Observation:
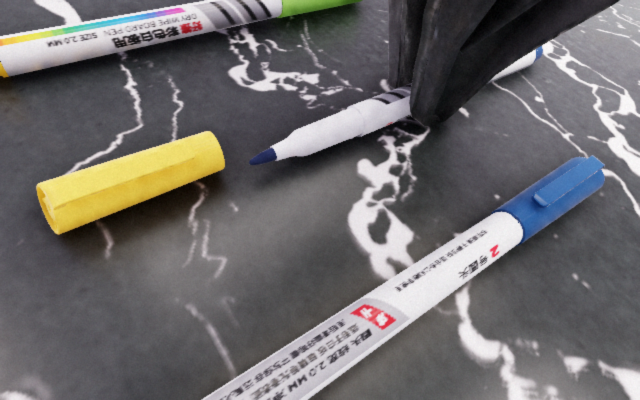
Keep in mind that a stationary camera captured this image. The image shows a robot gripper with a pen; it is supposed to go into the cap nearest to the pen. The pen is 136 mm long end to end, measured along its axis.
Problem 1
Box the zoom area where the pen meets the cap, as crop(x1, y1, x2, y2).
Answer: crop(180, 90, 340, 250)
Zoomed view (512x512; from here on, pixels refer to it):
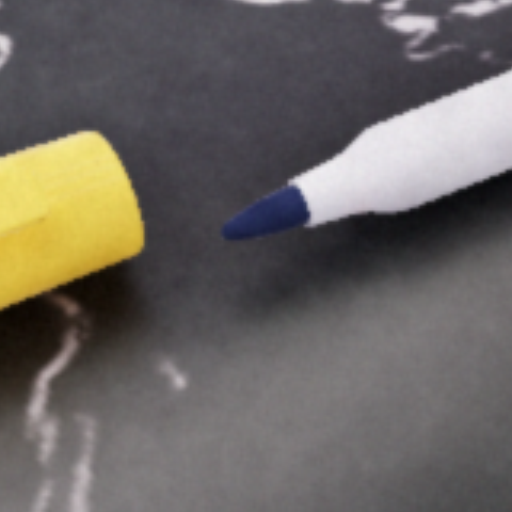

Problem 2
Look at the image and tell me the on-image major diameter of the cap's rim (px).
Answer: 114 px

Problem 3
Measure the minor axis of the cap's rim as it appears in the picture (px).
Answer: 32 px

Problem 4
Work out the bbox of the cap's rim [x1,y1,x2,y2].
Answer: [88, 139, 140, 245]

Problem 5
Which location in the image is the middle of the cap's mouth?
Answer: (113, 192)

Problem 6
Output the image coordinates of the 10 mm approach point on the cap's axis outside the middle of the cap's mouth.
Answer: (220, 155)

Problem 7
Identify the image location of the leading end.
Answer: (221, 234)

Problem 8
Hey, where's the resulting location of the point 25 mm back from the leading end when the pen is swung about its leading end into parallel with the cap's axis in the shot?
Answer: (463, 141)

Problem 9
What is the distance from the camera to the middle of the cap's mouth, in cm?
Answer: 11.2 cm

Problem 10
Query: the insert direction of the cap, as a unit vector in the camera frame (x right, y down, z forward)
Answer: [-0.81, 0.38, -0.45]

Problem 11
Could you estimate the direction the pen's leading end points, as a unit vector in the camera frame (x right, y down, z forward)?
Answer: [-0.80, 0.39, -0.46]

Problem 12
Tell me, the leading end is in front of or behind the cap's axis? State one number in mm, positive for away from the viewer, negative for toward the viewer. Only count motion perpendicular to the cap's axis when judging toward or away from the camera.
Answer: -4.8

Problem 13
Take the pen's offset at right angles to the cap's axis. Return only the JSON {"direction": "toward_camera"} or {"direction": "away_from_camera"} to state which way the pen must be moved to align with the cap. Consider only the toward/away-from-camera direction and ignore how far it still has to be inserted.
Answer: {"direction": "away_from_camera"}

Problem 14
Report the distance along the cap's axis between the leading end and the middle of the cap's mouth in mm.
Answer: 5.7 mm
